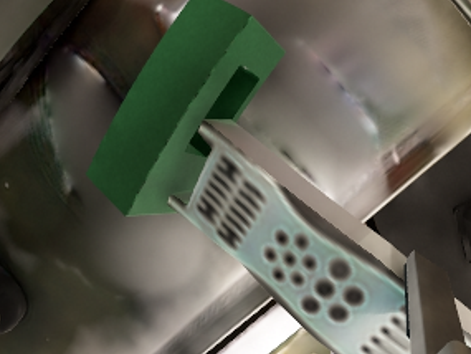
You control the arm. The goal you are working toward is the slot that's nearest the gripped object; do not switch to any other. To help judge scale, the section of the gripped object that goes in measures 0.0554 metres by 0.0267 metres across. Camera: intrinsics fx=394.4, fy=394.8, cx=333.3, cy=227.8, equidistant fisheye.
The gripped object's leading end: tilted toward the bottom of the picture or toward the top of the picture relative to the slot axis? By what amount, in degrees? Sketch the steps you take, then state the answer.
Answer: Leading end at (196, 161)
50 mm back along its center line: (262, 218)
If it were straight, that would be at (263, 216)
The difference has a component of 2.0 px toward the bottom of the picture
At about 1.96 px/mm, that's 2.0 / 1.96 = 1.0 mm
Its rear end leans asin(1.0 / 50) = 1° that way, so its leading end points toward the top of the picture
=> 1° up

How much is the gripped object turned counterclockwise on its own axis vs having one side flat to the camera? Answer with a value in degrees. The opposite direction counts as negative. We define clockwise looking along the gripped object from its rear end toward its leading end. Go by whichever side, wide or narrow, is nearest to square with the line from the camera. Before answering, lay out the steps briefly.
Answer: Across its leading end, its midline runs from (179, 200) to (217, 118)
Square to the camera, that would run from (164, 200) to (229, 123)
So it's rolled about 30° counterclockwise
=> 30

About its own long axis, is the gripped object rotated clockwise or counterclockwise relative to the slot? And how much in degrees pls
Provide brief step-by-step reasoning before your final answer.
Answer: Across its leading end, its midline runs from (179, 200) to (217, 118)
Matched to the slot, that would run from (171, 202) to (224, 119)
So it's rolled about 15° counterclockwise
=> 15° counterclockwise

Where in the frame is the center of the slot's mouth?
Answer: (222, 113)

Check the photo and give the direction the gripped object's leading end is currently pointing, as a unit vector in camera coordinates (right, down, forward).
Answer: [-0.77, -0.62, 0.13]

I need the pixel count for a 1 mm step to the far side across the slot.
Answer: 0.9

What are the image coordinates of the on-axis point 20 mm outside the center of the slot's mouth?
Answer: (248, 132)

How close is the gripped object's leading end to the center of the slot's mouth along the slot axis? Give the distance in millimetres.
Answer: 5.4 mm

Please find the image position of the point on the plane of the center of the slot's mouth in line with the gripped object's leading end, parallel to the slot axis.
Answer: (190, 156)
